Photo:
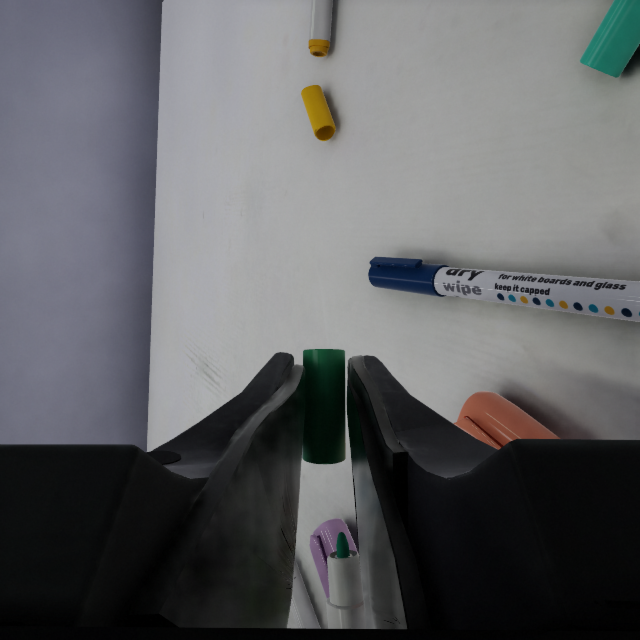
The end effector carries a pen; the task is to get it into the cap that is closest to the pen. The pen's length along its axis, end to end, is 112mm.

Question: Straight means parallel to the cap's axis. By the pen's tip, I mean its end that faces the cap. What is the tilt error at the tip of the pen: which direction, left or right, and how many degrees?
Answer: Left, 5°
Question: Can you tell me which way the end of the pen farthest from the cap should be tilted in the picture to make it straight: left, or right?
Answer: Left
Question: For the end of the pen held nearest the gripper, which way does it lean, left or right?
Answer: right
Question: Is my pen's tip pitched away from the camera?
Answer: Yes.
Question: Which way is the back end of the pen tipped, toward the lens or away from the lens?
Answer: Toward the lens
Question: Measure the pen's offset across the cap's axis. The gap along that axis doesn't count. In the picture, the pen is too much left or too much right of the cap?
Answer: Too much right
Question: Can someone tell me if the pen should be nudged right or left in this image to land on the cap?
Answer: It should be nudged left.
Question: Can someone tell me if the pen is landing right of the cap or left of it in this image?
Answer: It's landing right of it.
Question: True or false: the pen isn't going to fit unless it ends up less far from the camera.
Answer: True
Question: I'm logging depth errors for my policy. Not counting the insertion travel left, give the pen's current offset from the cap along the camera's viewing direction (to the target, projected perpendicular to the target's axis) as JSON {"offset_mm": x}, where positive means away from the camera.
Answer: {"offset_mm": 5.3}
